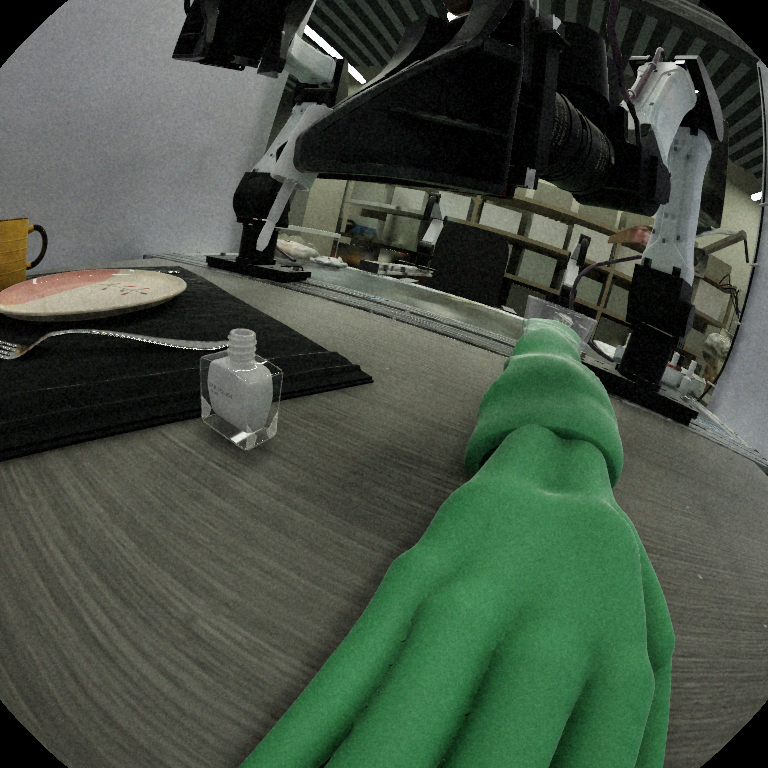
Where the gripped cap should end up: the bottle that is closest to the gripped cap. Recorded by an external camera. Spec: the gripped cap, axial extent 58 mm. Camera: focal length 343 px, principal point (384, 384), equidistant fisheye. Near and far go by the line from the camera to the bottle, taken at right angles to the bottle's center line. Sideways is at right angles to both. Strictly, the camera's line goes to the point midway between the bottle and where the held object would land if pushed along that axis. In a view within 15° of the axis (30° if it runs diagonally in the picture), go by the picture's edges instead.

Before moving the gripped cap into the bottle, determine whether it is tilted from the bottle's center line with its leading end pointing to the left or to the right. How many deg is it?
14° left
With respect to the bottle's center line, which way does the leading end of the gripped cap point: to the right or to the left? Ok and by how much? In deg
14° left
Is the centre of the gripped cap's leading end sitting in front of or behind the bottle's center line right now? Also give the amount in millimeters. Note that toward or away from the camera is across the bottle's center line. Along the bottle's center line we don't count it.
1.5 mm in front
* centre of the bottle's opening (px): (242, 332)
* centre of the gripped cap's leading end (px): (259, 250)
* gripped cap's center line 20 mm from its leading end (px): (281, 200)
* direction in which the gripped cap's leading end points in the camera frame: [-0.42, 0.87, 0.25]
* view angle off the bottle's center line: 73°
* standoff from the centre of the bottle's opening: 32.1 mm
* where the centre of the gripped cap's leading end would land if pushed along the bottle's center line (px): (248, 333)
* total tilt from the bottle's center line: 14°
